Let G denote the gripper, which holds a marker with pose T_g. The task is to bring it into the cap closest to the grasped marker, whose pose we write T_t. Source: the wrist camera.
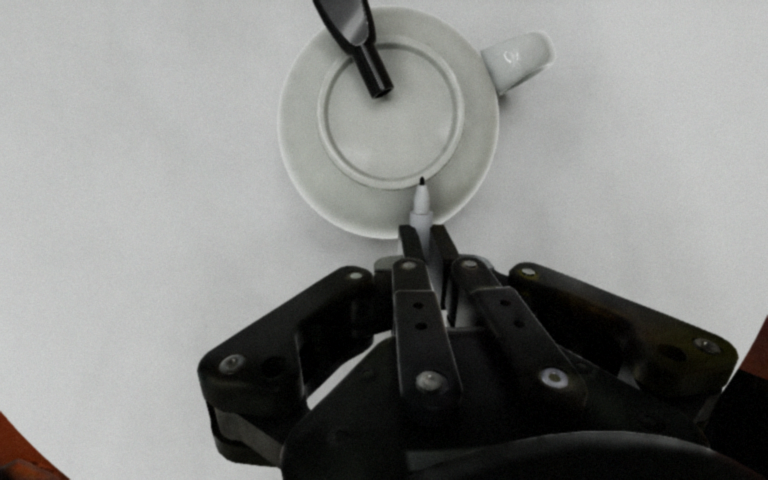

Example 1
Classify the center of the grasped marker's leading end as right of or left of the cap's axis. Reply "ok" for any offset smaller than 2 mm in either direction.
ok

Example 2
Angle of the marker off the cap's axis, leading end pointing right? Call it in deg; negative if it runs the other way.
26

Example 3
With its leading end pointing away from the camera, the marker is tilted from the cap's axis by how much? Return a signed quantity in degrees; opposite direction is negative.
-7

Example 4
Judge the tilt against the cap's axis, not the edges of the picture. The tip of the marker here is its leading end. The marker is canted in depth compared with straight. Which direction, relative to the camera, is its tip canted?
Toward the camera

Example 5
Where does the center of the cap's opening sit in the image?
[383, 93]

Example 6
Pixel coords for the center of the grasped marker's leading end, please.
[422, 175]

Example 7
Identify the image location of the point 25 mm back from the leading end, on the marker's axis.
[420, 232]

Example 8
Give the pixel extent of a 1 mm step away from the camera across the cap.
0.5

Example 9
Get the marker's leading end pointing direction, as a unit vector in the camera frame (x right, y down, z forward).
[0.00, -0.96, -0.29]

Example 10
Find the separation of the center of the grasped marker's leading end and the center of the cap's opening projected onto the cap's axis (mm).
36.7 mm

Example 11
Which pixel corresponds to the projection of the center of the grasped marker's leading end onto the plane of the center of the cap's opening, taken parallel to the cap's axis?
[384, 95]

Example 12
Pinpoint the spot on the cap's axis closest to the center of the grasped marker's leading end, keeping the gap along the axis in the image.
[421, 176]
